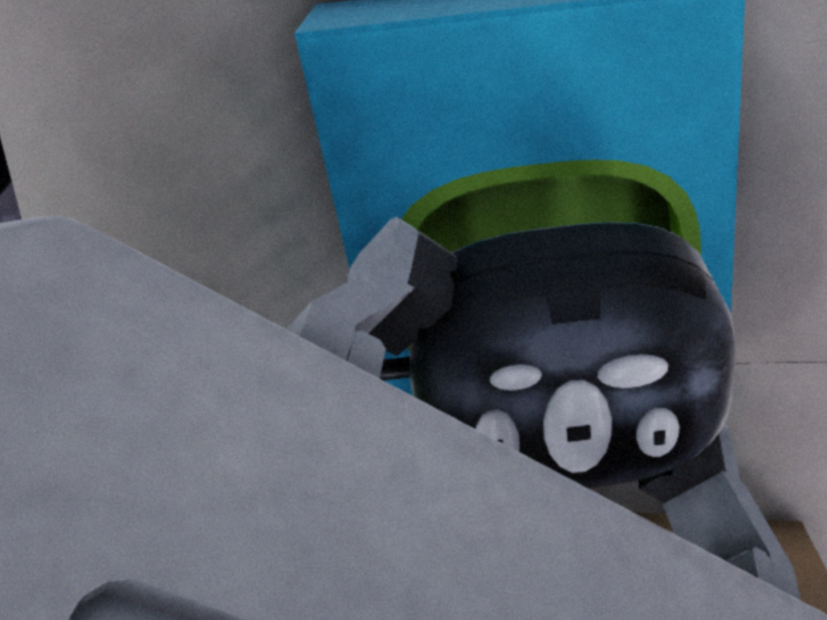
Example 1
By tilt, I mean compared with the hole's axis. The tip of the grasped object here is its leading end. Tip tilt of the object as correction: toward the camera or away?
As correction, the tip should be tilted 4° away from the camera.
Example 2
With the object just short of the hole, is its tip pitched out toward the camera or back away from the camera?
Out toward the camera
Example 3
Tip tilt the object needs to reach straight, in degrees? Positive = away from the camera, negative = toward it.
+4°
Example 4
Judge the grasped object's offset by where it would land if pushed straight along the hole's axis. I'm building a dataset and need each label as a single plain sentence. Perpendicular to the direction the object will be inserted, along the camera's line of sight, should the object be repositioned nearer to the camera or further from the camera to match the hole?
It should be repositioned further from the camera.
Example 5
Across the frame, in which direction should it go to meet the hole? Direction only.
left
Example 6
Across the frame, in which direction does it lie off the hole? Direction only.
right
